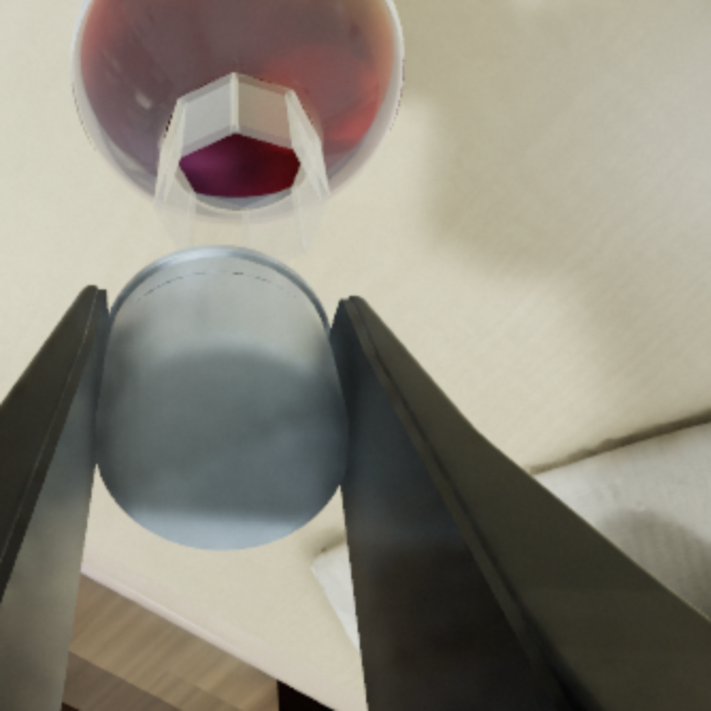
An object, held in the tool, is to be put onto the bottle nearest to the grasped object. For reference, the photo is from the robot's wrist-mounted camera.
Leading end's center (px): [217, 347]
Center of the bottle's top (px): [240, 203]
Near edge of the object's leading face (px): [215, 242]
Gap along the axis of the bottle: 16.0 mm
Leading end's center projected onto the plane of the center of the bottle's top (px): [217, 284]
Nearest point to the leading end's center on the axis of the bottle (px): [242, 260]
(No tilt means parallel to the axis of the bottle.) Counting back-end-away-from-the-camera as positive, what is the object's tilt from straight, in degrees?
-6 degrees
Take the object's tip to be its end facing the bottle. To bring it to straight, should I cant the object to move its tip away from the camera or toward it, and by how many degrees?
Tip toward the camera, 6°
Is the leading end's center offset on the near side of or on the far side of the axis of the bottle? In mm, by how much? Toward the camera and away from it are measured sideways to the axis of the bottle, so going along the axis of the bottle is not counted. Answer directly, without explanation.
14.1 mm to the far side
